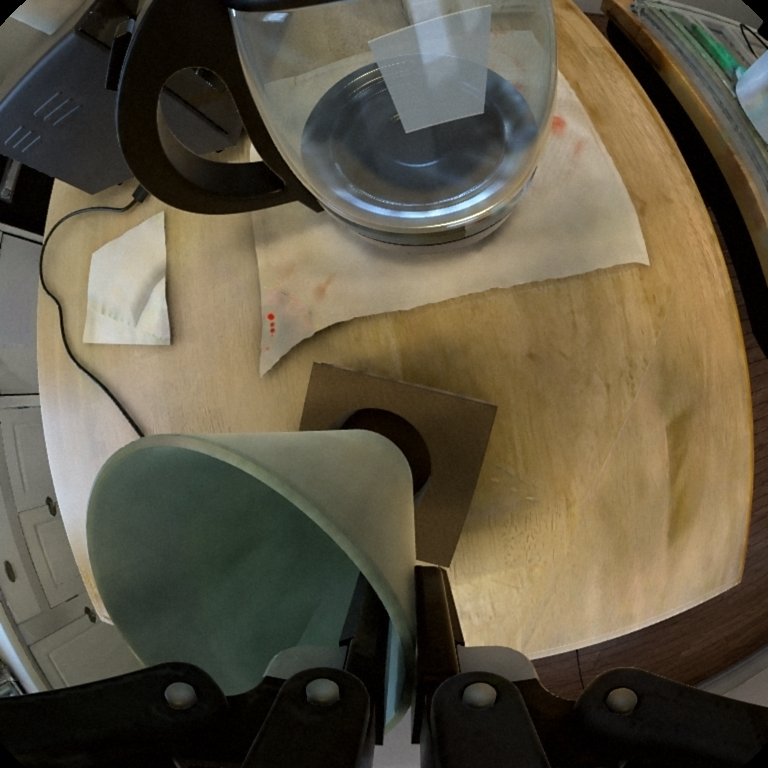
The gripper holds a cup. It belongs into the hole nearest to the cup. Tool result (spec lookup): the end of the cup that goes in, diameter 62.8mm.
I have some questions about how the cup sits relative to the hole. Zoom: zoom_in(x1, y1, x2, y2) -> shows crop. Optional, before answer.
zoom_in(190, 370, 510, 690)
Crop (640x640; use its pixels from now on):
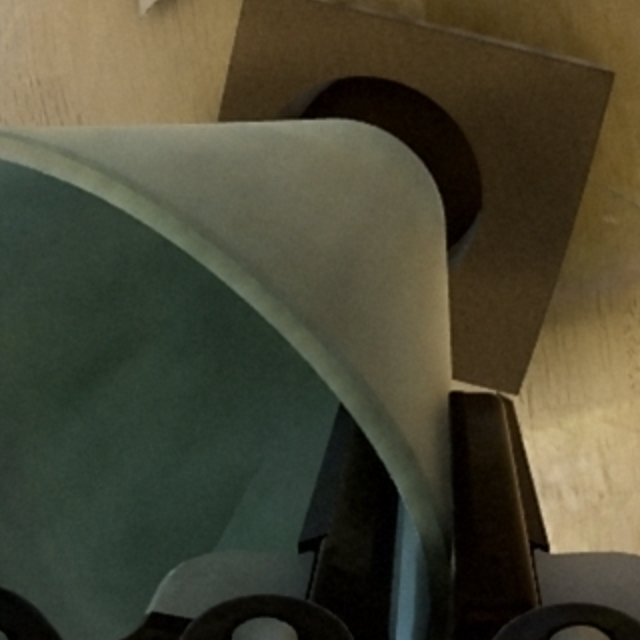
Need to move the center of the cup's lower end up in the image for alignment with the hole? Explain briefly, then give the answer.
Leading end at (340, 221), hole at (363, 193)
Gap along the axis ≈ 19.5 mm
Pushed straight in, it lands at (357, 203)
Its miss has a component of 10.3 px down in the image
Scale that way ≈ 3.4 px/mm
Offset = 10.3 / 3.4 = 3.0 mm
Answer: Yes
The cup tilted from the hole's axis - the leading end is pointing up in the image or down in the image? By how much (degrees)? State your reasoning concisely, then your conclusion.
Leading end at (340, 221)
50 mm back along its center line: (275, 290)
If it were straight, that would be at (277, 287)
The difference has a component of 3.5 px down in the image
At about 4.73 px/mm, that's 3.5 / 4.73 = 0.7 mm
Its tail end leans asin(0.7 / 50) = 1° that way, so its leading end points up in the image
Answer: Up, 1°
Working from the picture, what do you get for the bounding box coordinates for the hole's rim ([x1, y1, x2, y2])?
[252, 75, 482, 303]
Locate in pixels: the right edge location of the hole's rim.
(482, 198)
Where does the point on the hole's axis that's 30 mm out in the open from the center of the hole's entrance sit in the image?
(336, 221)
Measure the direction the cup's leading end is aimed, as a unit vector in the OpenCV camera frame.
[0.19, -0.02, 0.98]
